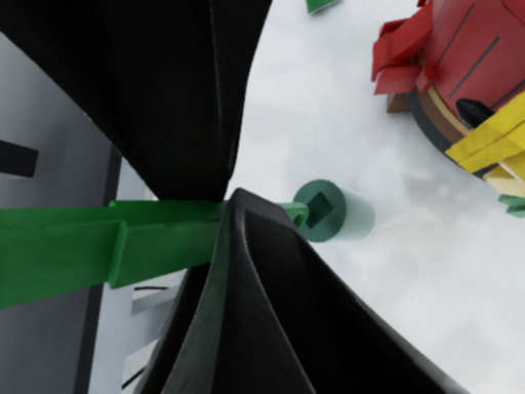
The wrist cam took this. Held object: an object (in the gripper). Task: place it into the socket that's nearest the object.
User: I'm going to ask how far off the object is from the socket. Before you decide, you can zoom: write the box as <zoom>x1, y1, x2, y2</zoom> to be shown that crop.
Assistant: <zoom>260, 170, 370, 280</zoom>
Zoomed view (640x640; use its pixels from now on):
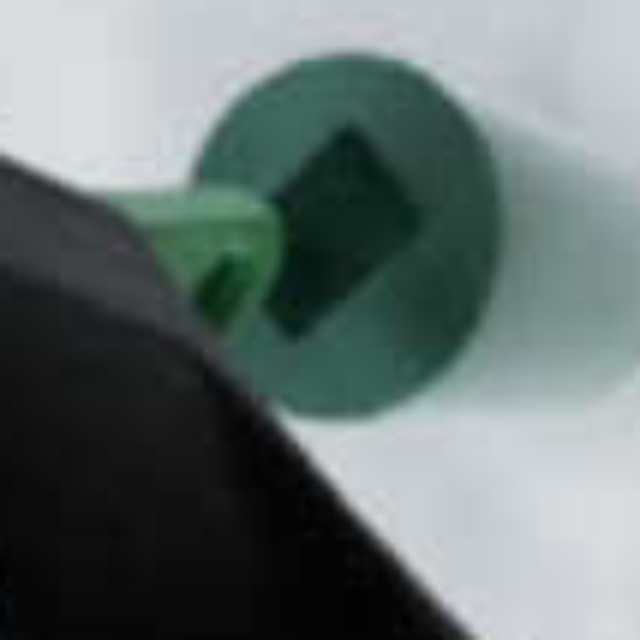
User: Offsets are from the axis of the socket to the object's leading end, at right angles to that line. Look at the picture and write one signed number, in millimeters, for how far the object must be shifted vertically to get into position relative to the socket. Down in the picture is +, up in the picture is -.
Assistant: -5.9 mm
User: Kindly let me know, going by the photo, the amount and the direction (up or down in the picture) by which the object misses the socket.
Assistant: Down, 5.9 mm
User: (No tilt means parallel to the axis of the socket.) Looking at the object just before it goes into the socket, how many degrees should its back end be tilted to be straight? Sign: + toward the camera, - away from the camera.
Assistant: -9°
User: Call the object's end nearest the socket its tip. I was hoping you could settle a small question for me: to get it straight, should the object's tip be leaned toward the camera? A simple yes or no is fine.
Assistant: Yes
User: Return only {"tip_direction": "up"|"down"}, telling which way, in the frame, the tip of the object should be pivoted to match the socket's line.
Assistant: {"tip_direction": "down"}
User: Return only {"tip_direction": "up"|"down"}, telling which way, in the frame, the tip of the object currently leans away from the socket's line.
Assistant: {"tip_direction": "up"}
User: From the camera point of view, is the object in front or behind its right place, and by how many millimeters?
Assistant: In front, 1.4 mm
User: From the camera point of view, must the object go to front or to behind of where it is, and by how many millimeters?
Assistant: To behind, 1.4 mm
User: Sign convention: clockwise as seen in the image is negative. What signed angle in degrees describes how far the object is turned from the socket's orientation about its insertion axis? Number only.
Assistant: 17
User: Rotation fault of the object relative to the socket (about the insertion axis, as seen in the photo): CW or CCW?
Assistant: CCW
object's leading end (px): (242, 276)
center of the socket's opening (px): (320, 232)
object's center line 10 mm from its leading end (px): (192, 283)
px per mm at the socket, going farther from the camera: 7.9
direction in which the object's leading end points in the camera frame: [0.63, 0.01, 0.78]
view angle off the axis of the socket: 33 deg
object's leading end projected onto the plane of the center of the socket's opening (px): (322, 288)
